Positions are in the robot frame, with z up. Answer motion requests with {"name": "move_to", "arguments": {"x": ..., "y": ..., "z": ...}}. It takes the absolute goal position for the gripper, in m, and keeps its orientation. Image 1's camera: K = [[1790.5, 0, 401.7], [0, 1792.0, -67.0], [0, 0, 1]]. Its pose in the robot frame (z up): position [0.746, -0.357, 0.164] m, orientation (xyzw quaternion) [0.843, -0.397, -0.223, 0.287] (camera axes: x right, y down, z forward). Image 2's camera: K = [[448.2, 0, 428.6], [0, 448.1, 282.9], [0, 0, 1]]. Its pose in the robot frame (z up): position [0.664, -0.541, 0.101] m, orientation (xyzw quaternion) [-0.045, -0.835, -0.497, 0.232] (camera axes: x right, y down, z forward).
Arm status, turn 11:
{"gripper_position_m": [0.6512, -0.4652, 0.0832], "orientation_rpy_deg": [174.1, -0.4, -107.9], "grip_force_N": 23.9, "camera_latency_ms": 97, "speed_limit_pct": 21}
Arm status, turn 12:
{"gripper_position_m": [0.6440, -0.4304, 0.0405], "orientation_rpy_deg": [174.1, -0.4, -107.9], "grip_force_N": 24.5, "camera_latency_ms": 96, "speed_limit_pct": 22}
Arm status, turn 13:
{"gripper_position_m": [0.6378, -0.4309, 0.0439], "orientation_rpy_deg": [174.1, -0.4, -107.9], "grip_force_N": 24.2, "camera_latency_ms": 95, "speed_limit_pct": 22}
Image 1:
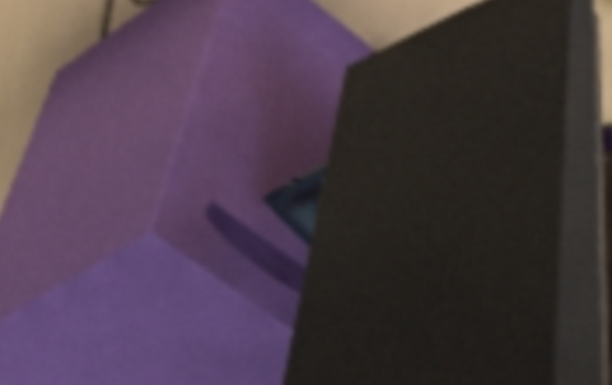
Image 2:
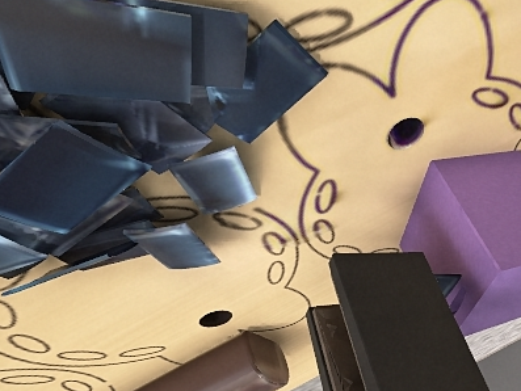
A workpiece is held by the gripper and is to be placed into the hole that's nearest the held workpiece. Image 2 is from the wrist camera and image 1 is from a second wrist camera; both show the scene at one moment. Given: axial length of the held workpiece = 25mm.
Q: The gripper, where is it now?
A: [0.6378, -0.4309, 0.0439]
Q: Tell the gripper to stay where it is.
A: {"name": "move_to", "arguments": {"x": 0.6378, "y": -0.4309, "z": 0.0439}}
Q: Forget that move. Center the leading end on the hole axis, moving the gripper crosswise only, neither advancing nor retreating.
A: {"name": "move_to", "arguments": {"x": 0.6383, "y": -0.4274, "z": 0.0477}}
